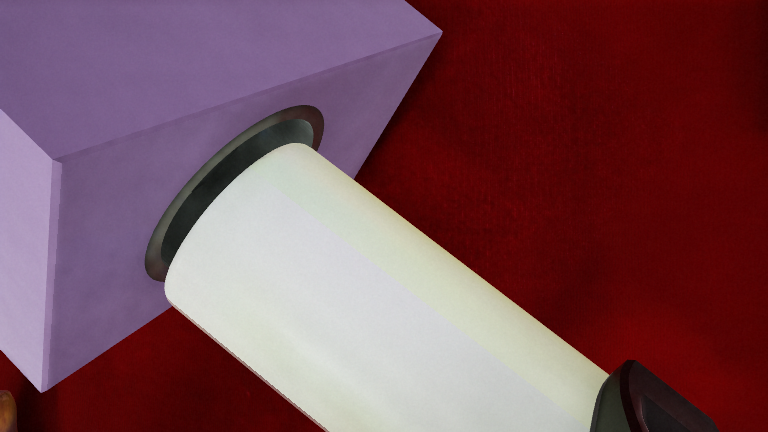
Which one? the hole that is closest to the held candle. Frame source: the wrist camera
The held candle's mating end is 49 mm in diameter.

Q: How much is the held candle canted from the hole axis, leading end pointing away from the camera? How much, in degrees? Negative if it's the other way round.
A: -1
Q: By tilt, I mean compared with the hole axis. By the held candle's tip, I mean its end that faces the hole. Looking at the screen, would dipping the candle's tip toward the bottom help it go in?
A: No
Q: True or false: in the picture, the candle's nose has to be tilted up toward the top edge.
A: True
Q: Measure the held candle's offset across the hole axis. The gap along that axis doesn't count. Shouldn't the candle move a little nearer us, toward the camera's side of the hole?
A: No
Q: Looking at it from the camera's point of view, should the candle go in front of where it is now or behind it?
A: behind
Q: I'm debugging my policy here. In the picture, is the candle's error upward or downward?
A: Downward
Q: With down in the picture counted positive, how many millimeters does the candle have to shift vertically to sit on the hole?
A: -5.1 mm
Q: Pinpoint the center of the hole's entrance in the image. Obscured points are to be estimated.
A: (244, 196)
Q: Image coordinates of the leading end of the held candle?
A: (241, 221)
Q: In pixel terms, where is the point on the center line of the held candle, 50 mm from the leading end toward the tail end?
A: (405, 351)
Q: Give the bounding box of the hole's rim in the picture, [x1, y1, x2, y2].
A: [161, 119, 313, 269]
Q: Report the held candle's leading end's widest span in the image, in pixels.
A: 208 px
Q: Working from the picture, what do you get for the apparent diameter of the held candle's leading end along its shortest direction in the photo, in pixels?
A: 65 px
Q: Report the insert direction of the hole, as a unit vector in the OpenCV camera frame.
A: [-0.74, -0.66, 0.13]
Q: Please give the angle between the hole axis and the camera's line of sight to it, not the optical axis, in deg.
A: 70°
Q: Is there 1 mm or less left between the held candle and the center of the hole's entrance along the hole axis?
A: no
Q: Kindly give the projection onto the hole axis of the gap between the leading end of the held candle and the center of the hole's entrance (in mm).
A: 6.9 mm
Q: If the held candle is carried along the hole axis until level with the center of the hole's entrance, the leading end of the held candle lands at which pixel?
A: (221, 202)
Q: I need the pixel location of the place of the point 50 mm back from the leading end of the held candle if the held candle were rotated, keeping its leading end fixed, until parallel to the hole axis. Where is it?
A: (394, 364)
